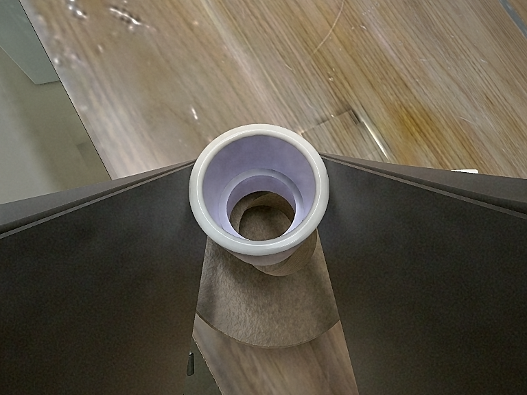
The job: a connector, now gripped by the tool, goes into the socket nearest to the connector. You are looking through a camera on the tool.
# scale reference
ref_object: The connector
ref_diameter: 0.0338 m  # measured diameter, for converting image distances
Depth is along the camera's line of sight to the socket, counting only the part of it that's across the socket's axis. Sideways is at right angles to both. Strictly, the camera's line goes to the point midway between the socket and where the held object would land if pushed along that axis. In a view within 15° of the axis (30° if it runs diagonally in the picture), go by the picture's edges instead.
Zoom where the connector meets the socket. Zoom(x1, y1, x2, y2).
zoom(140, 70, 420, 350)
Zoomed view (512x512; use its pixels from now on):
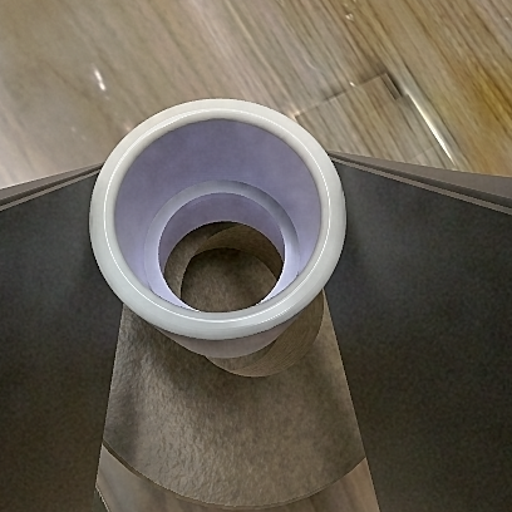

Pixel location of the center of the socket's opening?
(254, 297)

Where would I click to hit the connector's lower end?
(224, 279)

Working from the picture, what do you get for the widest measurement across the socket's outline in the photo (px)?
152

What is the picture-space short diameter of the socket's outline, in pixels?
142

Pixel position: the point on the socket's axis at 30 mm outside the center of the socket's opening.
(308, 280)

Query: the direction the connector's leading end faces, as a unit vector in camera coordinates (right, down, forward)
[0.02, 0.31, 0.95]

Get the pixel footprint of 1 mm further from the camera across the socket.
4.1

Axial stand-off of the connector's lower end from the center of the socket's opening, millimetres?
5 mm

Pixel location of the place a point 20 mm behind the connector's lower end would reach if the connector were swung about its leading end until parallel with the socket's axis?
(251, 264)

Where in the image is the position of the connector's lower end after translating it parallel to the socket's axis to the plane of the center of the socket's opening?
(219, 282)

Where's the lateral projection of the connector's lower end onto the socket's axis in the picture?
(261, 295)

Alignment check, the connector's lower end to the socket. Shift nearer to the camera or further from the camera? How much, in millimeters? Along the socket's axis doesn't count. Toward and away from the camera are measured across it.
6 mm further

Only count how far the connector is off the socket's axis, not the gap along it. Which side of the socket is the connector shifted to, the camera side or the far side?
The camera side, 6 mm.

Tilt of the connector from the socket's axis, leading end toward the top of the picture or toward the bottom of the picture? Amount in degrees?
10 degrees down

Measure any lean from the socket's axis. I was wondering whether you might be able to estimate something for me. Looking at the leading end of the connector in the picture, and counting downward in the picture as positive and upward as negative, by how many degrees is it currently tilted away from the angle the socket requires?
+10°

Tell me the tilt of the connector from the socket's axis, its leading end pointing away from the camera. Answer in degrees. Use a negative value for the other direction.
12

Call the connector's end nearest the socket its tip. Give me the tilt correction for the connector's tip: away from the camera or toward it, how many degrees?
Toward the camera, 12°

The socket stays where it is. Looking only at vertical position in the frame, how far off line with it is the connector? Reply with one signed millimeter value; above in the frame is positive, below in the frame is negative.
+6 mm

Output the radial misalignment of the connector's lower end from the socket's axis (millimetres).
9
